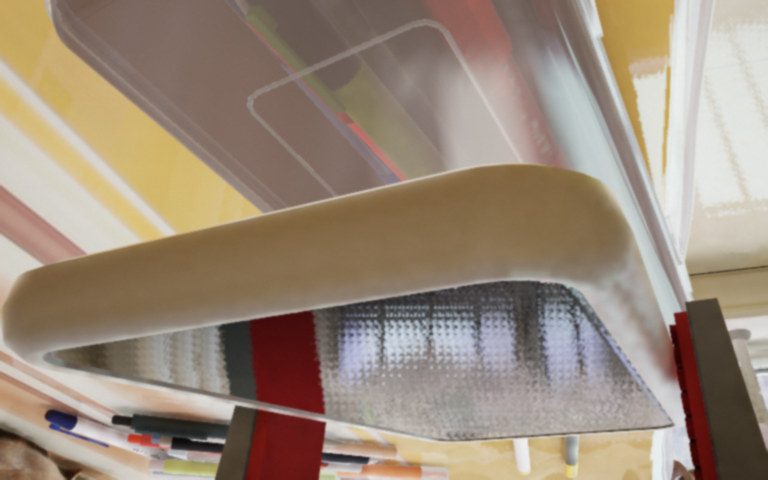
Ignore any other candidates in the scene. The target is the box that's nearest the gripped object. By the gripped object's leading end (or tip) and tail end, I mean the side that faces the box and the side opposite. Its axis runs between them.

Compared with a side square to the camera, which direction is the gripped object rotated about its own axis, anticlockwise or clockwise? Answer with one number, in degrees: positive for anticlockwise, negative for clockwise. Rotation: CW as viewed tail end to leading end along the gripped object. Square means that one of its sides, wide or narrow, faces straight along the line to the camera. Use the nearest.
18
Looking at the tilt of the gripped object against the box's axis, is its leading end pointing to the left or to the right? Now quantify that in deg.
0°
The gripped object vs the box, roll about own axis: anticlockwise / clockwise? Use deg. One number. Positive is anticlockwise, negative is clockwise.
-3
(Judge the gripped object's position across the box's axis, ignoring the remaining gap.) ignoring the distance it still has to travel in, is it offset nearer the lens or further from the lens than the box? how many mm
nearer the lens, 11.1 mm
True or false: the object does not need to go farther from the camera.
False
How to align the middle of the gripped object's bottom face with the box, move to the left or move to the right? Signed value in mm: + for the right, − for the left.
1.7
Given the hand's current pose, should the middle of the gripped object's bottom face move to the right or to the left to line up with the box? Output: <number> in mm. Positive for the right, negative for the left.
1.7
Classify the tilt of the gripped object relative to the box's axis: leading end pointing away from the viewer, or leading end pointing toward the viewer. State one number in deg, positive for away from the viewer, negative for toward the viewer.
-12
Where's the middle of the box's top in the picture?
(467,236)
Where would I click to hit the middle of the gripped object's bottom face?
(467,351)
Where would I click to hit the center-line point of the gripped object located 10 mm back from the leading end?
(470,403)
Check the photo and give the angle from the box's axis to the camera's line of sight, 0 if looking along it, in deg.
56°
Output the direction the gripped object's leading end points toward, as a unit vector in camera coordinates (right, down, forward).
[-0.02, -0.93, 0.37]
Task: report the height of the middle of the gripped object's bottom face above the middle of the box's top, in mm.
34.4 mm
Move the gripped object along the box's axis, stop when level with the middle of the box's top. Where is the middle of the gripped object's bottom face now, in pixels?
(458,209)
